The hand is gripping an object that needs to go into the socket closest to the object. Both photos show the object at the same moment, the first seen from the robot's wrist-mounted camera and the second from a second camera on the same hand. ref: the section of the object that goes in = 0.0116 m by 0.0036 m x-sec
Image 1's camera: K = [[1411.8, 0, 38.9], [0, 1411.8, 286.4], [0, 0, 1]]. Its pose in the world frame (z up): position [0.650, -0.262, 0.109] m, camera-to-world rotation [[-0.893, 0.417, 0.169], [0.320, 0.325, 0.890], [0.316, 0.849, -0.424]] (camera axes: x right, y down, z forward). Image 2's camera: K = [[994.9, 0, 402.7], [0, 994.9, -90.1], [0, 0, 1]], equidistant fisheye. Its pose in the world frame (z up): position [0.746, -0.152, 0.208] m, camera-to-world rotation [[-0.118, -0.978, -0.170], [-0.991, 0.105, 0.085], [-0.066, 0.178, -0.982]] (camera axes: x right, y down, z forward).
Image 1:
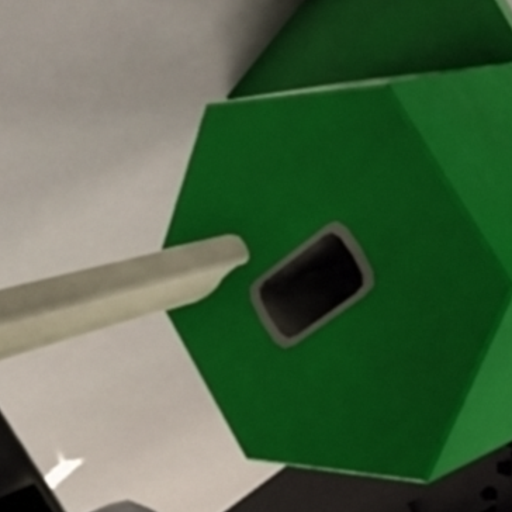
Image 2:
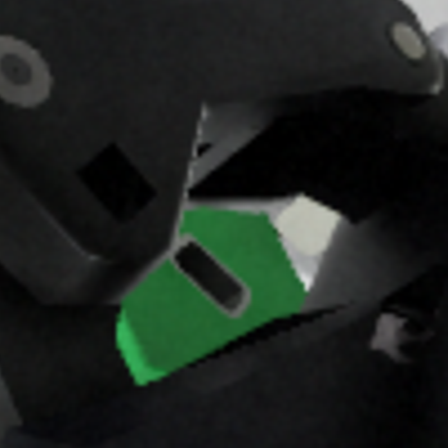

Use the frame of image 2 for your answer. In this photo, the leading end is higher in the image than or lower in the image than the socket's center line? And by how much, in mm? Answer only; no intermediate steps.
Lower, 3.9 mm
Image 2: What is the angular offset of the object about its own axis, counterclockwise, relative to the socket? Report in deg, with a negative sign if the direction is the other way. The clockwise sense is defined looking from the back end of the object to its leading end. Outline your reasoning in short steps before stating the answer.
Across its leading end, its midline runs from (273,221) to (310,255)
Matched to the socket, that would run from (273,221) to (309,256)
So it's rolled about 2° counterclockwise
Final answer: 2
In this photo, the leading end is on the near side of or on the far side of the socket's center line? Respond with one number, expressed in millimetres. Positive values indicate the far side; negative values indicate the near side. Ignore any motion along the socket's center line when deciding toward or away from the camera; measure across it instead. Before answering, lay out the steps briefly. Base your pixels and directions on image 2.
Image 2: leading end at (291,238), socket at (210,275)
Image 1: leading end at (225,264), socket at (309,286)
Let g be the gap along the axis, d the offset away from image 2's camera, and s the offset downward in image 2
s ≈ 3.9 mm
In image 2 it looks 16.6 mm out along the axis: 0.72 g + 0.7 d - 0.01 s = 16.6
In image 1 it looks -5.3 mm across the axis (down is positive): -1.0 d - 0.05 s = -5.3
Solving: g = 18.1 mm, d = 5.1 mm
Final answer: 5.1
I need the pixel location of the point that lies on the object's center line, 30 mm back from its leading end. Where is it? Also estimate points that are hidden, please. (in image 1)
(43,315)
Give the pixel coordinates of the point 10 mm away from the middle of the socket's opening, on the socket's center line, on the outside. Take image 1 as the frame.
(260,301)
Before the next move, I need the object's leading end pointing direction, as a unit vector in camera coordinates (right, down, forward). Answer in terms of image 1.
[0.71, -0.18, 0.68]
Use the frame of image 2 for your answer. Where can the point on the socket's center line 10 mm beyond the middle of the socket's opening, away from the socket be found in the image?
(239,253)
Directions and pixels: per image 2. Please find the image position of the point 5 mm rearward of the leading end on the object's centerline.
(308,226)
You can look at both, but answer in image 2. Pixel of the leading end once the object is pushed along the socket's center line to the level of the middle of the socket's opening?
(236,280)
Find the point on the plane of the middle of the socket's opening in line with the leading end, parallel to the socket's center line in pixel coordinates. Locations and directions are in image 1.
(318,239)
